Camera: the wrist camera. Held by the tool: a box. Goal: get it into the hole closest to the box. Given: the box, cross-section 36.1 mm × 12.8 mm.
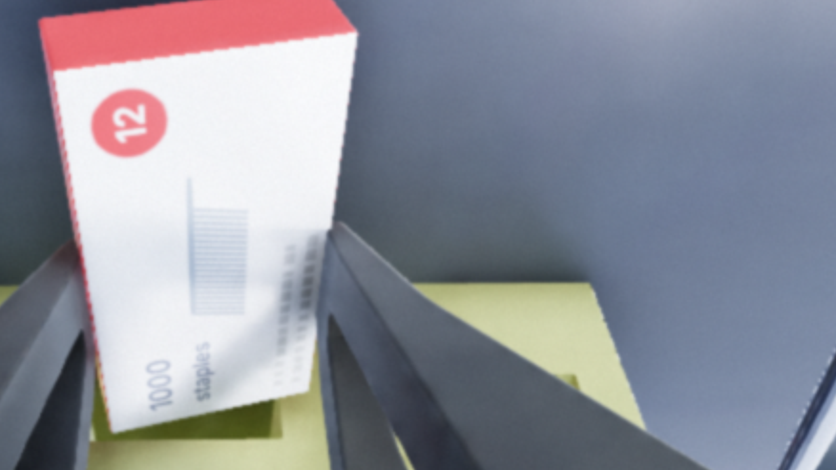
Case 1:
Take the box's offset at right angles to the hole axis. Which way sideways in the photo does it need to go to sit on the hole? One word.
left
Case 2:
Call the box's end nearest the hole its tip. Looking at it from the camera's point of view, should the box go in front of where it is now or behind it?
front
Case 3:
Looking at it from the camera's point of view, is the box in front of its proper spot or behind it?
behind
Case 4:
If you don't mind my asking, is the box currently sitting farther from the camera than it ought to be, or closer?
farther
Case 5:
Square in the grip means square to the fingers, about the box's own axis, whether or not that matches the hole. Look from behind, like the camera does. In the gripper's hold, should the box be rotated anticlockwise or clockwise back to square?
It should be rotated clockwise by 14 degrees.
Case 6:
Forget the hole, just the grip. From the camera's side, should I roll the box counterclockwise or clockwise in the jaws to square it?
clockwise
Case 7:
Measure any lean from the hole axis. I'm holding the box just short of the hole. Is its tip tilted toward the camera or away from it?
Toward the camera.
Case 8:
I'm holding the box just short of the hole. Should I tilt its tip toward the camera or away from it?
Away from the camera.
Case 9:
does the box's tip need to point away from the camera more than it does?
yes
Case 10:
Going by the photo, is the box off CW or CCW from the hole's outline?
It's off 14° CCW.
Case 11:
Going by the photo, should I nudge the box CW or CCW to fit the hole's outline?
Nudge it 14° CW.
